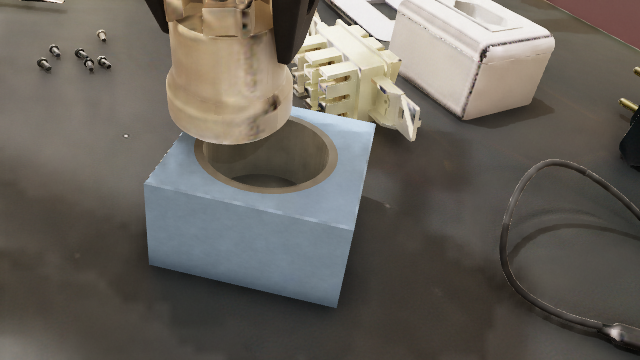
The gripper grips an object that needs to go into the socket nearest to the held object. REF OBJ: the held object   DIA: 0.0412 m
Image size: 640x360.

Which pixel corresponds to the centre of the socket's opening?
[267, 148]

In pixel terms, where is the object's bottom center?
[231, 105]

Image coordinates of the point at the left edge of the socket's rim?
[202, 143]

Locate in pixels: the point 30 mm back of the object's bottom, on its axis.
[228, 24]

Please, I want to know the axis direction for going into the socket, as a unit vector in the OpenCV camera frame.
[-0.13, 0.79, 0.59]

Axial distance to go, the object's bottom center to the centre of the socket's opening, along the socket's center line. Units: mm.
10 mm

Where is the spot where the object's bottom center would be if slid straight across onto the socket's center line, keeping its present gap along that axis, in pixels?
[269, 122]

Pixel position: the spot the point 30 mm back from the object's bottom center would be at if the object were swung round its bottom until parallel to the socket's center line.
[234, 18]

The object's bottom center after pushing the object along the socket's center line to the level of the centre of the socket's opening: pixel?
[230, 130]

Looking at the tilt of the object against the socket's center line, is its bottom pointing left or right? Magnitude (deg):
right, 3°

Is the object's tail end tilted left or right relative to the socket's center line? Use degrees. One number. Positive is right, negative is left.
-3

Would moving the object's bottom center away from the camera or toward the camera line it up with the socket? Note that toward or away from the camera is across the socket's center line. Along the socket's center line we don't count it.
toward

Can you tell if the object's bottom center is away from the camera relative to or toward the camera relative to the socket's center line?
away

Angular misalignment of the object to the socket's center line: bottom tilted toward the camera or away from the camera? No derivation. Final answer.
away

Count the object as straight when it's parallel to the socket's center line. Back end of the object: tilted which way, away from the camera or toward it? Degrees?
Toward the camera, 8°
